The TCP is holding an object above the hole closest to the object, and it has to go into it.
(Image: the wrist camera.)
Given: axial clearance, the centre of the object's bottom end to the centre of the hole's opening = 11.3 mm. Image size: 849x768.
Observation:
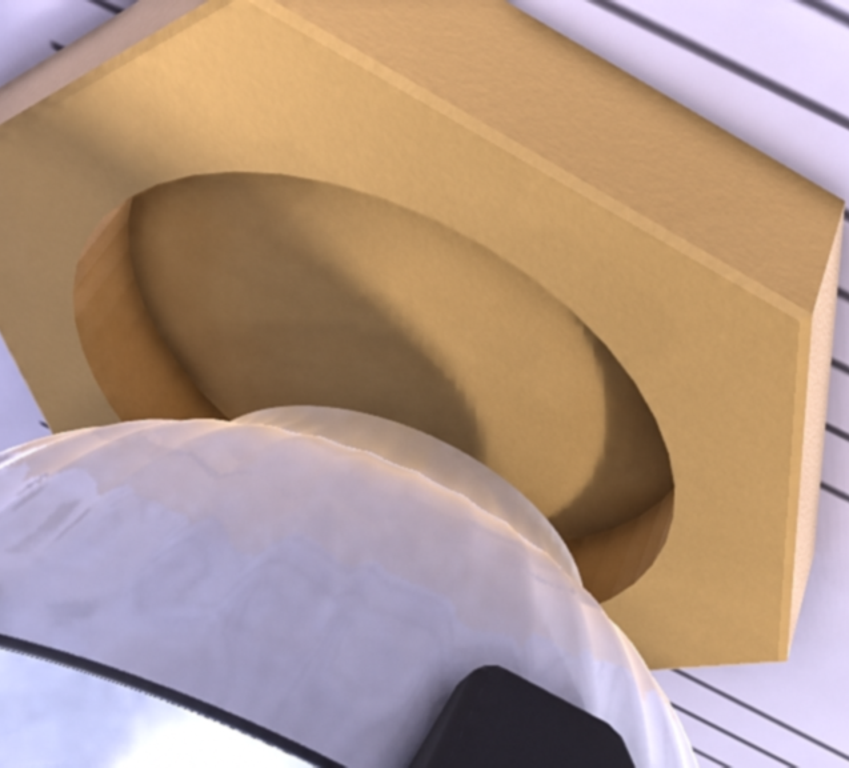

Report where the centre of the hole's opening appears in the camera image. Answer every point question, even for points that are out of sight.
(360,427)

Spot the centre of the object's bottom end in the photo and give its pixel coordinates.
(382,555)

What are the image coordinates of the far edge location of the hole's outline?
(297,565)

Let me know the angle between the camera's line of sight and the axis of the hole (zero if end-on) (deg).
56

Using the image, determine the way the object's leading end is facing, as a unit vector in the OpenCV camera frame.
[0.33, -0.69, 0.65]

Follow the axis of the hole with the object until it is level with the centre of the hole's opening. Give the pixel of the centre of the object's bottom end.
(415,488)

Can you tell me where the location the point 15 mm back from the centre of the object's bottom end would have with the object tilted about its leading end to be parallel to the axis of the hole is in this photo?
(335,651)

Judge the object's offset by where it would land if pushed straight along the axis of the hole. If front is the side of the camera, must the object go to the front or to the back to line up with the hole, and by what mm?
To the front, 7 mm.

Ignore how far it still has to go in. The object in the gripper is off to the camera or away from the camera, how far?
Away from the camera, 7 mm.

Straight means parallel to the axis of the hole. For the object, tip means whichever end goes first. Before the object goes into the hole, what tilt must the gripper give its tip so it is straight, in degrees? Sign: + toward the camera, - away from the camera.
+3°

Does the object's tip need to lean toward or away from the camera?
It needs to lean toward the camera.

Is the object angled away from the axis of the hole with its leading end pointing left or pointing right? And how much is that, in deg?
1° left

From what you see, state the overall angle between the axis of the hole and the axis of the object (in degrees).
3
